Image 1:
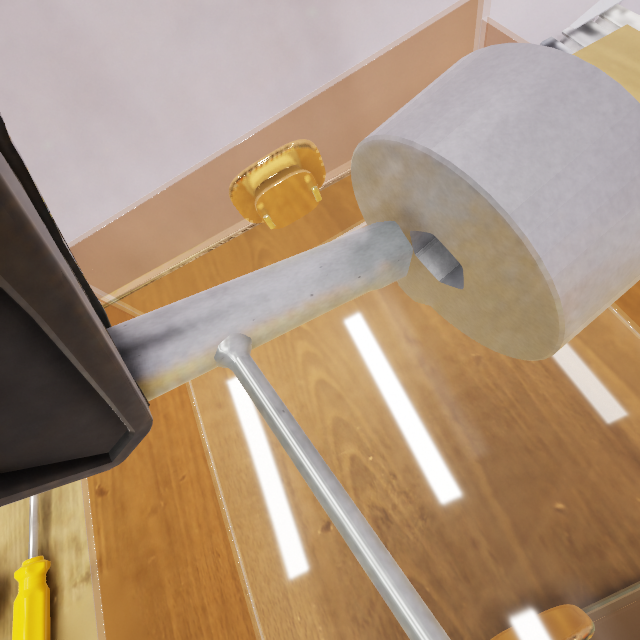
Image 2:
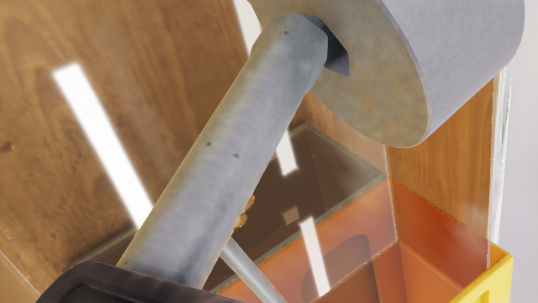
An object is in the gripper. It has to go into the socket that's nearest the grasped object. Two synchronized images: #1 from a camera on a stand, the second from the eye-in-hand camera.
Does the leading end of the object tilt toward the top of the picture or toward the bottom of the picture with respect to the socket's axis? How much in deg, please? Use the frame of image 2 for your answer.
Up, 16 degrees
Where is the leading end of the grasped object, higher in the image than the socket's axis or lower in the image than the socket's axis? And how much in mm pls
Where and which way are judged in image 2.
Higher, 4.8 mm
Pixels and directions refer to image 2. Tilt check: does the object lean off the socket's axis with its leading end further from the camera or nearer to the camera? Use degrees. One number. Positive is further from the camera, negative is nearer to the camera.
23
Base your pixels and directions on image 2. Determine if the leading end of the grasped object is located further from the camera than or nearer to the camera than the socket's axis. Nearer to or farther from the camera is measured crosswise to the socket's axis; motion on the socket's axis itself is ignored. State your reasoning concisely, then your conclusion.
Image 2: leading end at (298,39), socket at (322,44)
Image 1: leading end at (390,249), socket at (436,259)
Let g be the gap along the axis, d the offset away from image 2's camera, and s the offset downward in image 2
s ≈ -4.8 mm
In image 2 it looks 3.8 mm out along the axis: 0.93 g + 0.37 d + 0.01 s = 3.8
In image 1 it looks -10.2 mm across the axis (down is positive): 0.84 d + 0.54 s = -10.2
Solving: g = 7.7 mm, d = -9.1 mm
Answer: Nearer
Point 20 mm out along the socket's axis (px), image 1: (379,307)
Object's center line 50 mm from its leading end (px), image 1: (217,326)
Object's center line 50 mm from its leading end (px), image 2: (196,213)
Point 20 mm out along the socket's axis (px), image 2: (265,92)
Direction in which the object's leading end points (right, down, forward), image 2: [0.42, -0.77, 0.48]
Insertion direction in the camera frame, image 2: [0.75, -0.64, 0.16]
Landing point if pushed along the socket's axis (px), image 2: (321,20)
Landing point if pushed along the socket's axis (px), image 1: (411,231)
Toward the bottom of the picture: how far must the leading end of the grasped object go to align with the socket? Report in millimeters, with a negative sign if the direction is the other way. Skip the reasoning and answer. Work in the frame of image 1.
10.2
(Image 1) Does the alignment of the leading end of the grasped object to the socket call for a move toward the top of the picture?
No
